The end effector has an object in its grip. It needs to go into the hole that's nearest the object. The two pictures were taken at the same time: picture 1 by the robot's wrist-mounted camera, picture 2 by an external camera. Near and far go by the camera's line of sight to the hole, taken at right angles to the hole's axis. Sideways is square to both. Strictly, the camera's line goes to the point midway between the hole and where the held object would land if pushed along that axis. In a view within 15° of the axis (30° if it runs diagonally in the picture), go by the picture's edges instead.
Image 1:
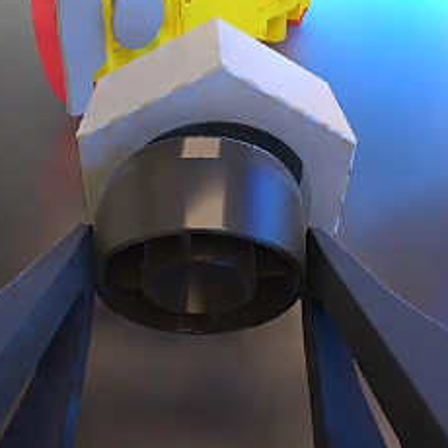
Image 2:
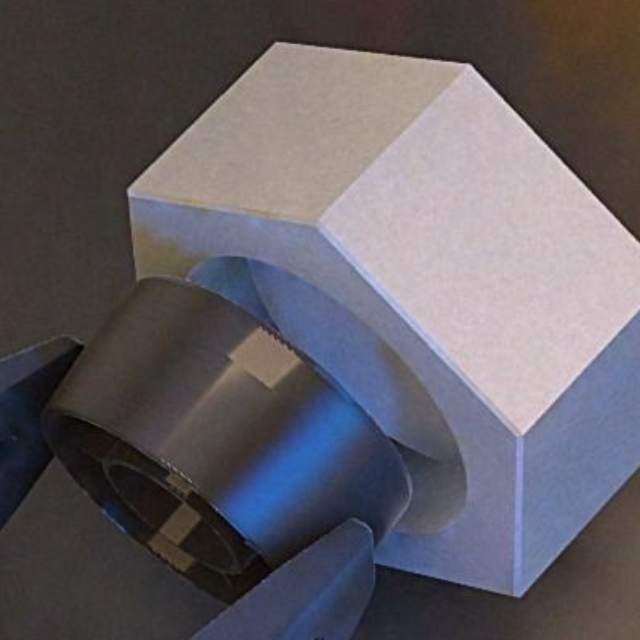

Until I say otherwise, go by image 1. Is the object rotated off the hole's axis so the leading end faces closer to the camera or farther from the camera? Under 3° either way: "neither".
closer

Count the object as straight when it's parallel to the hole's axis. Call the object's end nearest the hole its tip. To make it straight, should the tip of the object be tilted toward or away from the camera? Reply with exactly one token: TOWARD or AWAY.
AWAY
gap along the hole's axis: 5 mm

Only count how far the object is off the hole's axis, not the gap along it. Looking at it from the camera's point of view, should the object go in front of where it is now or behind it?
behind

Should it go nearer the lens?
No
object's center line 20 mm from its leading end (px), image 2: (182, 503)

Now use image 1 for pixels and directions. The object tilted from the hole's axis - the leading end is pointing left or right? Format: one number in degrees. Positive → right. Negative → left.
1
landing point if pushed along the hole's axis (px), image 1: (200, 193)
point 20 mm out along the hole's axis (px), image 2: (228, 495)
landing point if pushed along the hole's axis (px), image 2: (299, 365)
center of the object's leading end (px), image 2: (275, 390)
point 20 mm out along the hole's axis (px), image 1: (216, 264)
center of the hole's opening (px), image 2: (322, 397)
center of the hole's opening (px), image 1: (214, 206)
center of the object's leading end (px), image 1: (200, 206)

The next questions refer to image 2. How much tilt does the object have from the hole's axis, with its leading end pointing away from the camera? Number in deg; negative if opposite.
-10
